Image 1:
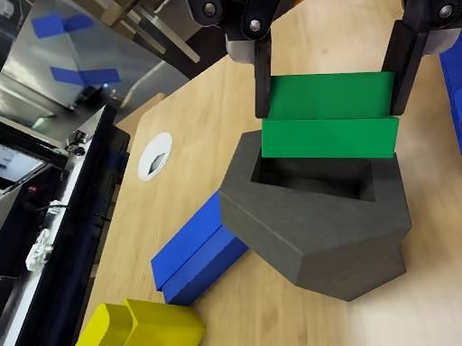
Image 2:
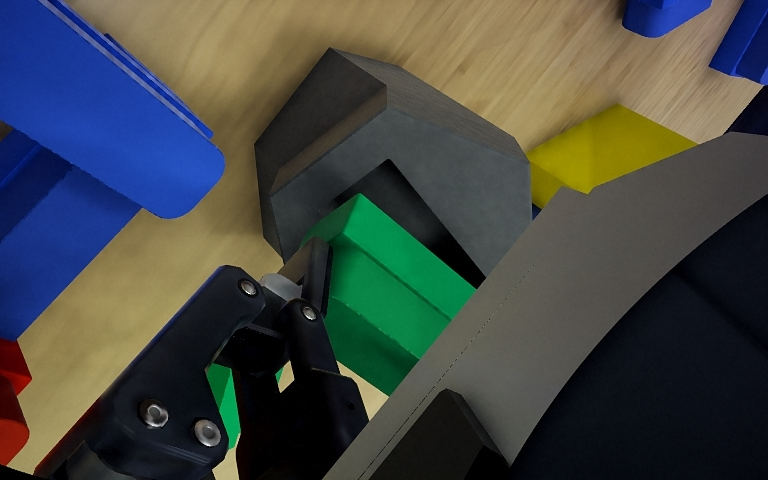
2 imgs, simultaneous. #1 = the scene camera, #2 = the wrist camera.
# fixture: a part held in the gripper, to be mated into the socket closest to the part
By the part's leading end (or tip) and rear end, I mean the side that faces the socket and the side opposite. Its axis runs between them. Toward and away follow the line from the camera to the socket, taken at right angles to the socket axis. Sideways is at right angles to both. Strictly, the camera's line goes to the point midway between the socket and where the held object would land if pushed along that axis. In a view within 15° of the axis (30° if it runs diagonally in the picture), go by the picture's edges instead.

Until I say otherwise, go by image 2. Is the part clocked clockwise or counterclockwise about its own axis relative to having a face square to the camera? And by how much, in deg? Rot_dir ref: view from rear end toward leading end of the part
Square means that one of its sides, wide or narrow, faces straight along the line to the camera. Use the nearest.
clockwise, 30°
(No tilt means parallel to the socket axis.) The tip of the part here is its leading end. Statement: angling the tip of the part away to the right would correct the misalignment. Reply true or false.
false
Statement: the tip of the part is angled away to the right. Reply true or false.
true
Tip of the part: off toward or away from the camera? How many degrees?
Toward, 20°
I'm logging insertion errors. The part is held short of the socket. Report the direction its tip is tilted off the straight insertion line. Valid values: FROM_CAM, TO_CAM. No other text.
TO_CAM
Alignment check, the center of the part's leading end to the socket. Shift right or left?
right
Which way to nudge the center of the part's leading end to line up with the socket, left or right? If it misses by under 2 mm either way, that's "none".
right
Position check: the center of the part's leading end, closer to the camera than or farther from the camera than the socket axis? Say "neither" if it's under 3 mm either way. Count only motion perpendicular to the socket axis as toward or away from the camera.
neither
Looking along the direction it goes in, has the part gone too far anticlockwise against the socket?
Yes
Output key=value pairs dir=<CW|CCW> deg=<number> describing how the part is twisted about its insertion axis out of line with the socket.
dir=CCW deg=8
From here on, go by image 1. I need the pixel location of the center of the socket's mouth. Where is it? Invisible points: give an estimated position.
(311, 170)
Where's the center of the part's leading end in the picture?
(320, 150)
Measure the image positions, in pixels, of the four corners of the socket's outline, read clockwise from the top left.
(261, 145), (370, 160), (375, 202), (250, 181)
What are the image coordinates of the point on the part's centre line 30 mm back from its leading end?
(324, 93)
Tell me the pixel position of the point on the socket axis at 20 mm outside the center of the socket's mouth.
(318, 143)
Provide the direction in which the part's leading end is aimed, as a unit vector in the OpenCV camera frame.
[0.04, 0.94, 0.33]
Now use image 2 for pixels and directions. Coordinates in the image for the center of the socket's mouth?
(406, 247)
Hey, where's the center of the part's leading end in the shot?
(397, 264)
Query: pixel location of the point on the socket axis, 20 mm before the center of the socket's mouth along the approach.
(408, 273)
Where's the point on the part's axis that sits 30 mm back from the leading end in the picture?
(376, 330)
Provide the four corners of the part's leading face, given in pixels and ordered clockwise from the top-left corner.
(307, 230), (359, 191), (488, 298), (429, 324)
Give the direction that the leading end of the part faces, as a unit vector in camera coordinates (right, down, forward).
[0.25, -0.70, 0.66]
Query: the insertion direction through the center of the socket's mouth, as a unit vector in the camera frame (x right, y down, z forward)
[0.00, -0.44, 0.90]
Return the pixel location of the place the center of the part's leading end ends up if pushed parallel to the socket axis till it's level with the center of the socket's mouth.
(397, 247)
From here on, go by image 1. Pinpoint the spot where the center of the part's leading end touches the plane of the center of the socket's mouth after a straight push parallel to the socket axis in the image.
(316, 167)
